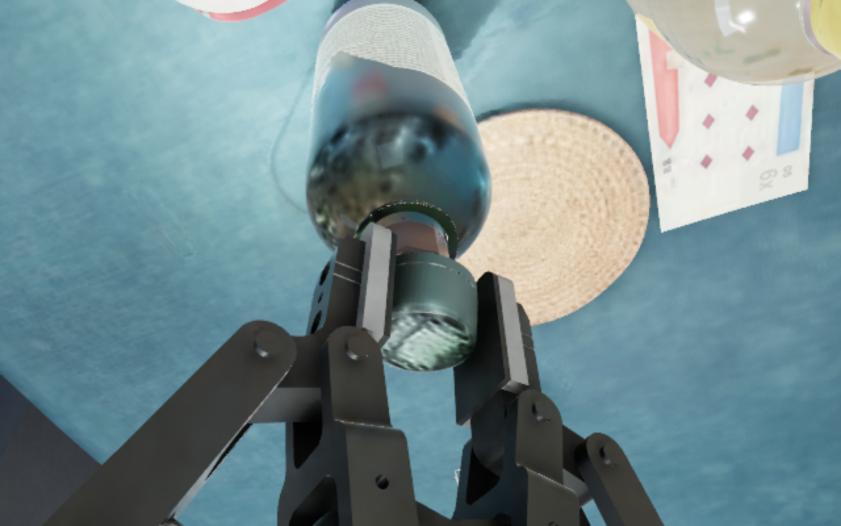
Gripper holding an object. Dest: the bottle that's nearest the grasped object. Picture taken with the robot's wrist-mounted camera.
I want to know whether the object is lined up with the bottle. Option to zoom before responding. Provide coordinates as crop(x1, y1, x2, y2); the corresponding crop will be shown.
crop(320, 150, 540, 370)
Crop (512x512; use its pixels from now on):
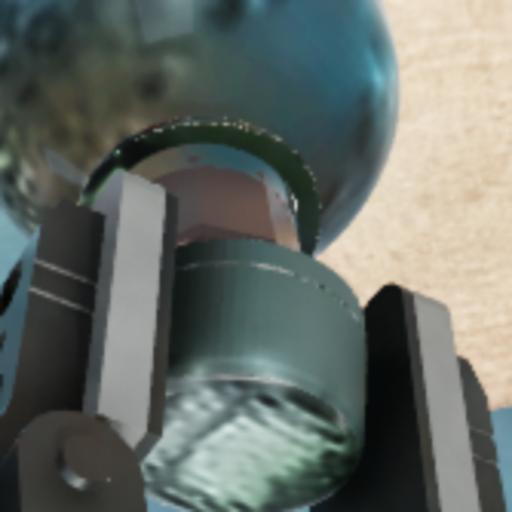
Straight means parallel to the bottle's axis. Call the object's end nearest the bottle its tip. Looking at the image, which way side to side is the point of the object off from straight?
Right
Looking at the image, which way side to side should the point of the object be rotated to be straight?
Left
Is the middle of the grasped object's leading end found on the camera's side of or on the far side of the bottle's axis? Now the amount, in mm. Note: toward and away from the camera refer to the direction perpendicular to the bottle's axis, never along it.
camera's side, 3.1 mm
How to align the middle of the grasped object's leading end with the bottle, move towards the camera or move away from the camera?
away
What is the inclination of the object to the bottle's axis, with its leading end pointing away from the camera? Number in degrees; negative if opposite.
-12
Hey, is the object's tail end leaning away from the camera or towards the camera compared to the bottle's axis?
away
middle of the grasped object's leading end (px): (239, 320)
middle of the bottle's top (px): (209, 306)
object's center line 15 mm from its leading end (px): (230, 427)
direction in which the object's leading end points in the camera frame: [0.06, -0.75, 0.66]
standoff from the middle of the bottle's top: 7.6 mm
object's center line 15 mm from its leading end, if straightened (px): (251, 406)
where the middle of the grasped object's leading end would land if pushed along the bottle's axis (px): (233, 281)
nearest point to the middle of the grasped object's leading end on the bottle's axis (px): (214, 345)
